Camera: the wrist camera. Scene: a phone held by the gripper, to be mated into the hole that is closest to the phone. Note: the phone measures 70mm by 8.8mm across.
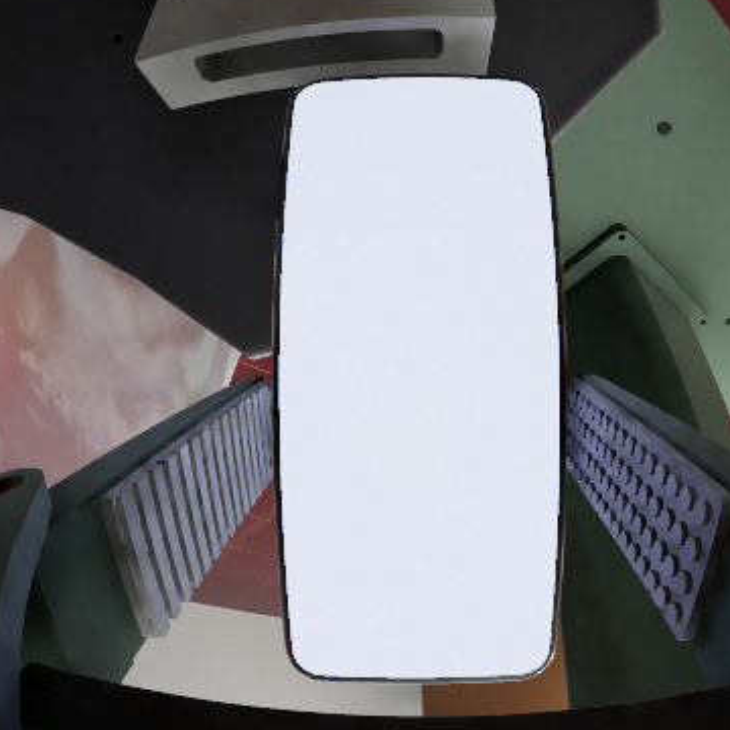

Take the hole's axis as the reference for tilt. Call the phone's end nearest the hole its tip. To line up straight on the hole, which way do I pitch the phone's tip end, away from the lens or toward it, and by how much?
Away from the lens, 3°
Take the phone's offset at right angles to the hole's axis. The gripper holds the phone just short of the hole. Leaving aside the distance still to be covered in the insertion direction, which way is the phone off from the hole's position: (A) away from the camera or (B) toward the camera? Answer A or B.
B
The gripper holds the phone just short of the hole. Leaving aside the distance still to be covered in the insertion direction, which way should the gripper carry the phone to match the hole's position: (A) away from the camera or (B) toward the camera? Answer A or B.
A
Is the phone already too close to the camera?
Yes
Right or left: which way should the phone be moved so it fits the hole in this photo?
left
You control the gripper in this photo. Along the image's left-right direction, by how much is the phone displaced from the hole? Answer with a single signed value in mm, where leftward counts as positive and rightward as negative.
-29.2 mm
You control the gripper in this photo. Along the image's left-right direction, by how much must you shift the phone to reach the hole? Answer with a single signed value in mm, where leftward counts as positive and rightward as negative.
+29.2 mm
